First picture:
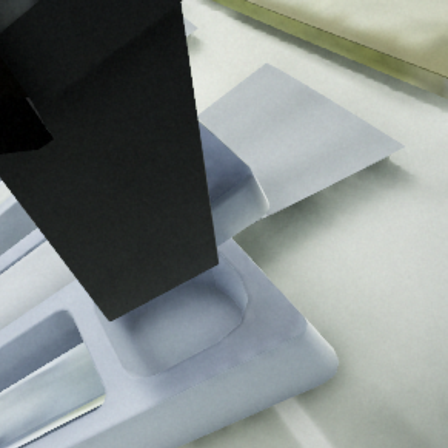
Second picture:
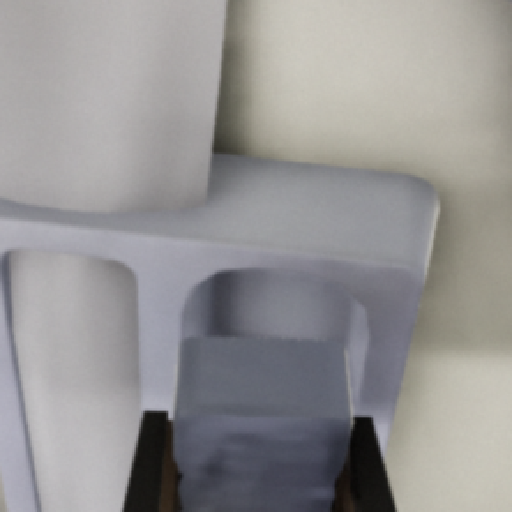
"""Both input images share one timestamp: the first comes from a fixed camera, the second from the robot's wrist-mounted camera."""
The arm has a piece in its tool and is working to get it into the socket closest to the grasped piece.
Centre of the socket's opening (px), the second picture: (272, 354)
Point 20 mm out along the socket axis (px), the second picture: (262, 426)
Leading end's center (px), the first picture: (176, 218)
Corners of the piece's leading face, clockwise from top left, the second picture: (177, 329), (347, 333), (326, 449), (178, 445)
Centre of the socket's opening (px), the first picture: (158, 305)
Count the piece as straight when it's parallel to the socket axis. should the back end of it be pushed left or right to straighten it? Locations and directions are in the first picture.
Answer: right
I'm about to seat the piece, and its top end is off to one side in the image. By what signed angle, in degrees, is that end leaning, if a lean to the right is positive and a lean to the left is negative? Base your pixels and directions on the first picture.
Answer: -5°
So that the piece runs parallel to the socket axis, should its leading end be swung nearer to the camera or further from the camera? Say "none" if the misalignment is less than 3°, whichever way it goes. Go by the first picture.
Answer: Nearer
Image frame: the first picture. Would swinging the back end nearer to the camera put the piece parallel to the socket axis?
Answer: No
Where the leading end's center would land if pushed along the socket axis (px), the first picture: (210, 271)
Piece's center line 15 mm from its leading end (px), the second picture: (258, 465)
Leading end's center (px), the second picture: (257, 393)
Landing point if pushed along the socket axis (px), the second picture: (273, 291)
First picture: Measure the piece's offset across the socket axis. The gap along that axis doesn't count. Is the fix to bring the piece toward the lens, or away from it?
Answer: Toward the lens, 1 mm.
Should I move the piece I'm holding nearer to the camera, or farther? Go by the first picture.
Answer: I should move it nearer.
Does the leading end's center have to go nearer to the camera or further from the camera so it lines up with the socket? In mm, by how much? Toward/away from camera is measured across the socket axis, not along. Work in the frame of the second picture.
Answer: Further, 17 mm
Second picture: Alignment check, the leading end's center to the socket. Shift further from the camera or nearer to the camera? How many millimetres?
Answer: Further, 17 mm
